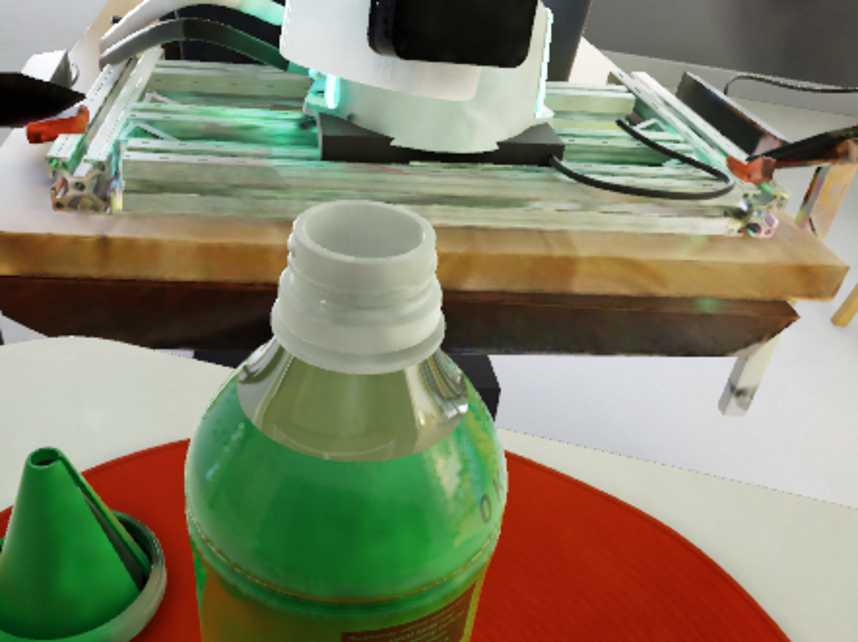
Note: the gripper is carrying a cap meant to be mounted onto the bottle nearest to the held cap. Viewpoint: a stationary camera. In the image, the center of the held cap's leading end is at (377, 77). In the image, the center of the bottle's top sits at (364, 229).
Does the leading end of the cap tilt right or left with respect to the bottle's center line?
Left
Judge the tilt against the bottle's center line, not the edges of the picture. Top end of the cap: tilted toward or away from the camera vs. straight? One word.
away
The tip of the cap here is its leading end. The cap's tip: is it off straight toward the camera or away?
Toward, by 11°.
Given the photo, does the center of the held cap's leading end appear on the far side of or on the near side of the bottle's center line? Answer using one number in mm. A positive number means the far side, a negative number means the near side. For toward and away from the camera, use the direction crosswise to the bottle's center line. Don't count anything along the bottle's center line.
-4.2
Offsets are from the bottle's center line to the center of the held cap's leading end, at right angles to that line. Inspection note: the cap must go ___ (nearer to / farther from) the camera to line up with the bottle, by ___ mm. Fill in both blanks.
Farther from, 4.2 mm
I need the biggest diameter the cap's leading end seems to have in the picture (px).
200 px
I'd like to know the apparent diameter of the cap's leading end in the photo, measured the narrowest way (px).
18 px
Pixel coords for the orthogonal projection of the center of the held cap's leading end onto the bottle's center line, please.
(375, 69)
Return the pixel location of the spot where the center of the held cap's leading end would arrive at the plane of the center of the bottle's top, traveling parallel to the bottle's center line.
(366, 240)
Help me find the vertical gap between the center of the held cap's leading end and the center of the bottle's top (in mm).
27.8 mm
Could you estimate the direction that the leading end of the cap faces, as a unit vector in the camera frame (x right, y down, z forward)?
[-0.22, 0.90, 0.37]
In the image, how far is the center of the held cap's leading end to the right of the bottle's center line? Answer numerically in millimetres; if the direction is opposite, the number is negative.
0.4
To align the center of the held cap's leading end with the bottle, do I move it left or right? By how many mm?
Left, 0.4 mm
